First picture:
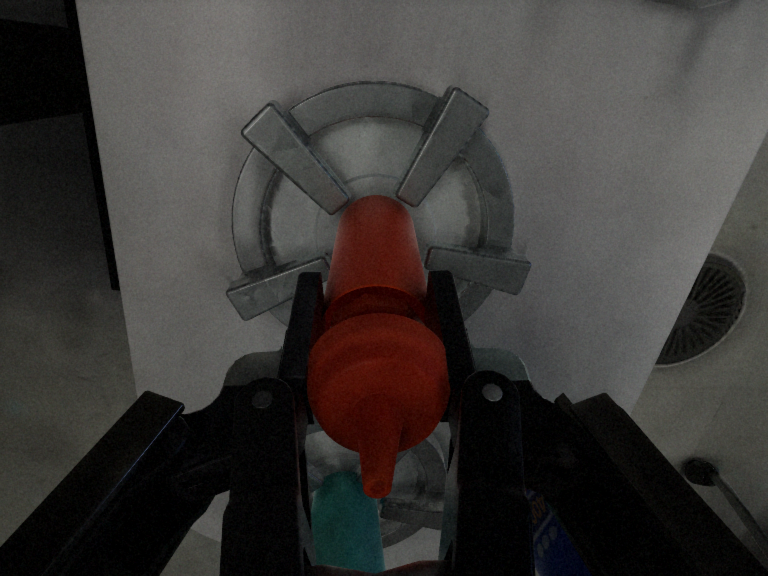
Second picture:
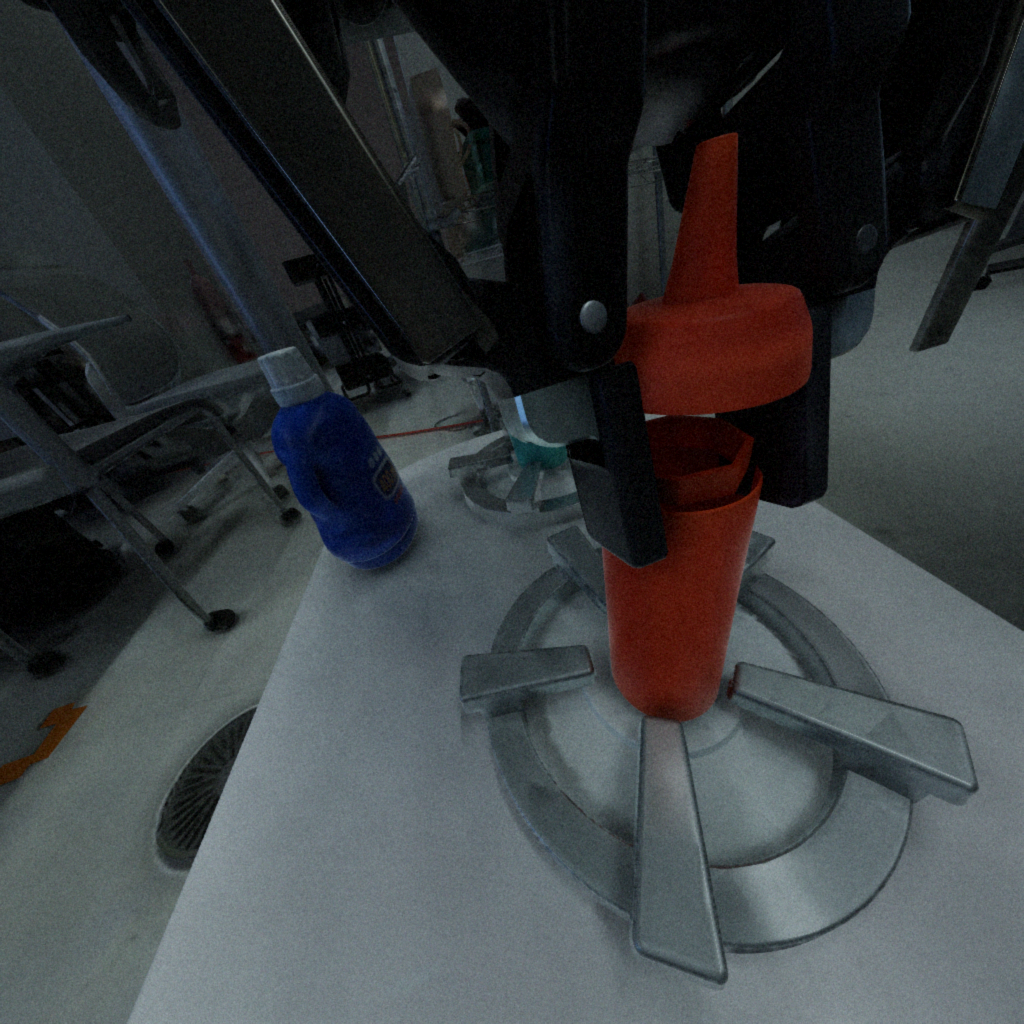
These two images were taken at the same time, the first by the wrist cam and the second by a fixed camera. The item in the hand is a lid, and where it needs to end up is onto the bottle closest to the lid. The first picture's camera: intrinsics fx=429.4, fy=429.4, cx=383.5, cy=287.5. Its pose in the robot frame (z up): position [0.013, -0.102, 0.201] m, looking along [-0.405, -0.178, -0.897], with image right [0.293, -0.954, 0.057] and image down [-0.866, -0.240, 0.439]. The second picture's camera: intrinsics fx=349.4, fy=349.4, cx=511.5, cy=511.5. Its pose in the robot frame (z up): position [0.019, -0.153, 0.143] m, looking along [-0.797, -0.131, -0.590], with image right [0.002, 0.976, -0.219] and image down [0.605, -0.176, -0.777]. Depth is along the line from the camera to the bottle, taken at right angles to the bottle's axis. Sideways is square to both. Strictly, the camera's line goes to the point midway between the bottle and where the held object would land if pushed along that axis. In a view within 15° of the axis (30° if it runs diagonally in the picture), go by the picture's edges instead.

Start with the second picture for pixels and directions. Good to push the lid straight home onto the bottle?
Yes. It's lined up and straight, so push it straight on.
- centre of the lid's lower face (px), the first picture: [378, 374]
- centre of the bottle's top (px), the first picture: [377, 349]
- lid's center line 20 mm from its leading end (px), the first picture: [381, 434]
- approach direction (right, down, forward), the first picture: [-0.06, -0.44, 0.90]
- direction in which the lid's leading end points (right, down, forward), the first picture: [-0.04, -0.44, 0.90]
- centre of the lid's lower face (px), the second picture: [690, 379]
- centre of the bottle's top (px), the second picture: [675, 443]
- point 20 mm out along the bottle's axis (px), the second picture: [681, 347]
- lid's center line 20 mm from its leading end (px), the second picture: [702, 250]
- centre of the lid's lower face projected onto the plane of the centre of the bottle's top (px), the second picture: [684, 447]
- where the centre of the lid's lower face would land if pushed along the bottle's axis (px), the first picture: [376, 341]
